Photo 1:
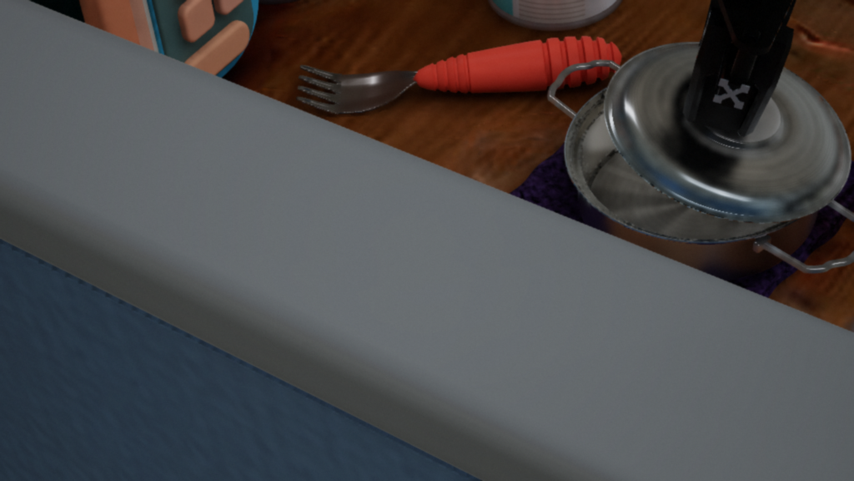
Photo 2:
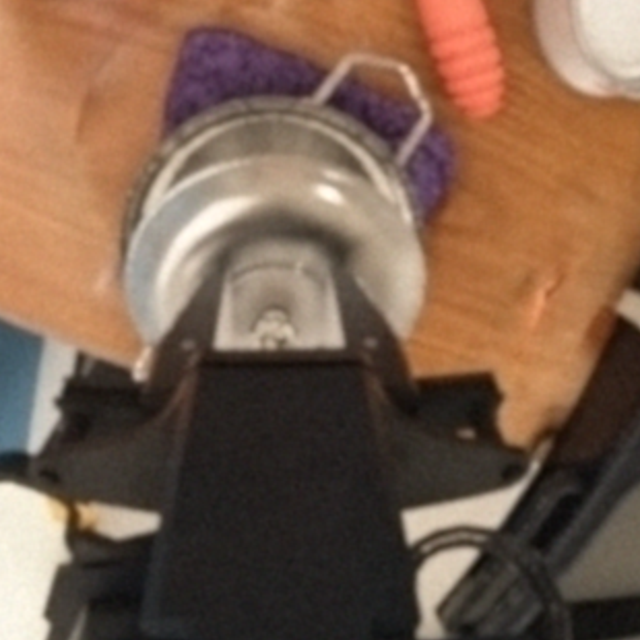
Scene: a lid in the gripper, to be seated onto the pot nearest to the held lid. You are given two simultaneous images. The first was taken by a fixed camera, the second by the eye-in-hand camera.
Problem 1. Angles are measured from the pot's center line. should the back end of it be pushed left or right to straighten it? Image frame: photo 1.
left

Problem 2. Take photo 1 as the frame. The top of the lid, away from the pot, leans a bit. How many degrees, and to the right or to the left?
14° to the right

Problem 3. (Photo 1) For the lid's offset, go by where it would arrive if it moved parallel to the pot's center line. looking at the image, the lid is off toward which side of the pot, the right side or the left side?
the right side

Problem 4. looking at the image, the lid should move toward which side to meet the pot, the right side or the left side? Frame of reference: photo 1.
the left side

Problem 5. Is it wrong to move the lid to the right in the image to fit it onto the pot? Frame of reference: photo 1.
Yes

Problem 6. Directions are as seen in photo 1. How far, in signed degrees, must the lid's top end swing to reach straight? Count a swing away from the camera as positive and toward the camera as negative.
+2°

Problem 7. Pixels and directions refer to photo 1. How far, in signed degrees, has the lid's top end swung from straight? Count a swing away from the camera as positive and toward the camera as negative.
-2°

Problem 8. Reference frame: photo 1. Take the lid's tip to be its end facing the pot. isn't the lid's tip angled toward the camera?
no
